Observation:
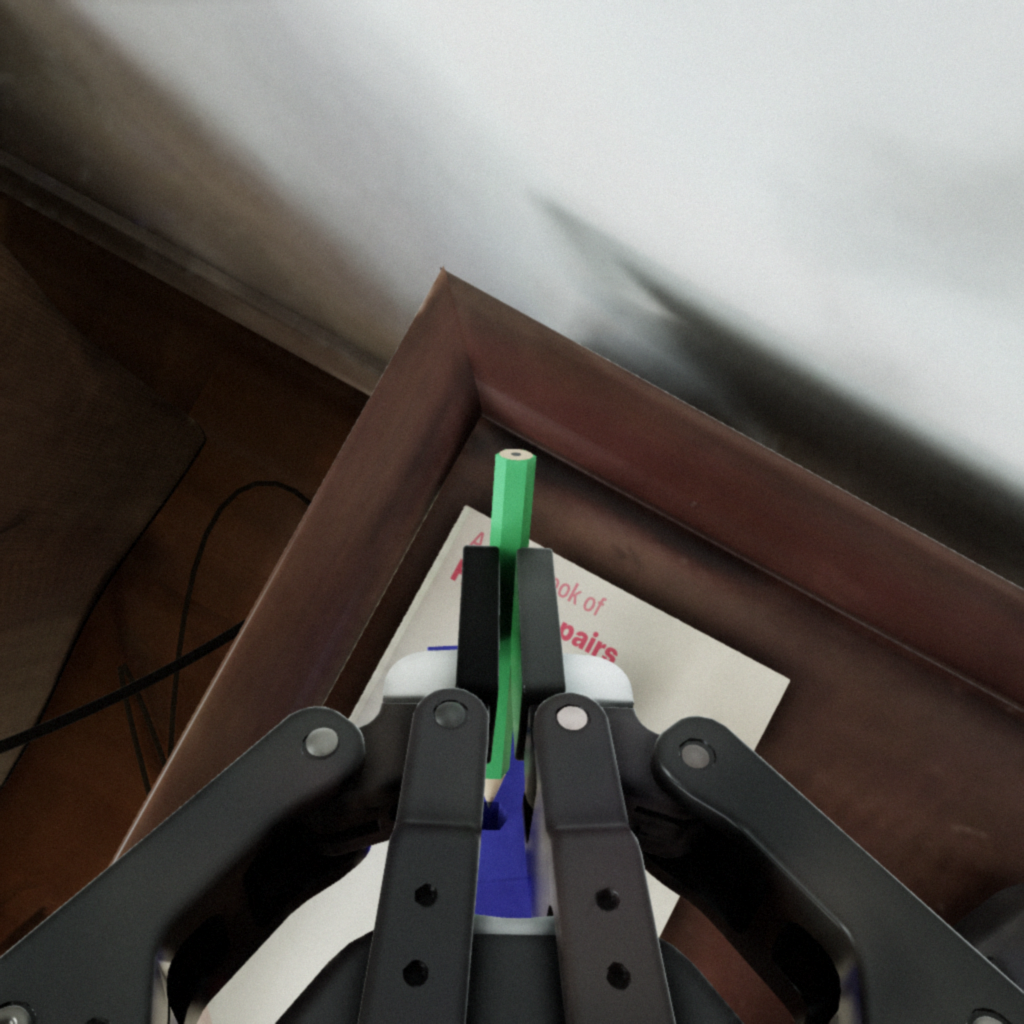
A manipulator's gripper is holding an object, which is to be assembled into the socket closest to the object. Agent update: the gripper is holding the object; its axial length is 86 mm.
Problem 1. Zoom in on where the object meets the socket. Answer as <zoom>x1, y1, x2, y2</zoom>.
<zoom>410, 700, 560, 850</zoom>
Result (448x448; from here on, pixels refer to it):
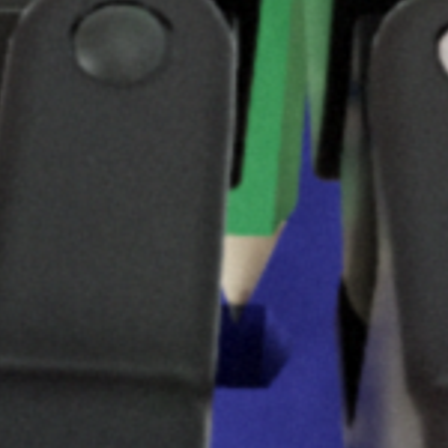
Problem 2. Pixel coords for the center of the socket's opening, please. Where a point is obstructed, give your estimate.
(238, 345)
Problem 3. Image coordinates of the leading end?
(235, 322)
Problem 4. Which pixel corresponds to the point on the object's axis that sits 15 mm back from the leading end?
(247, 165)
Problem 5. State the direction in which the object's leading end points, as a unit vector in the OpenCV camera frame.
[-0.07, 0.92, 0.38]
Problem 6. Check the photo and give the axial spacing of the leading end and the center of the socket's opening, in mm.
2.5
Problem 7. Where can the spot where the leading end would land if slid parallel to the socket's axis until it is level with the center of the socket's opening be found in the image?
(234, 343)
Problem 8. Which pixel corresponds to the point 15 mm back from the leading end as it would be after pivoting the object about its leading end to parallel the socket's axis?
(245, 187)
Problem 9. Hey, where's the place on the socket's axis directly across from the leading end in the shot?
(240, 324)
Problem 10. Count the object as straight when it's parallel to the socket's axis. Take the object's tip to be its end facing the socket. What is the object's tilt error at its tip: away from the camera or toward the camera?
The tip is off by 8.7° toward the camera.
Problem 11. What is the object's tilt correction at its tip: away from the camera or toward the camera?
The tip needs 8.7° away from the camera.
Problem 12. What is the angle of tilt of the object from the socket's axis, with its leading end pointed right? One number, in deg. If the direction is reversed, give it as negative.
-0.3
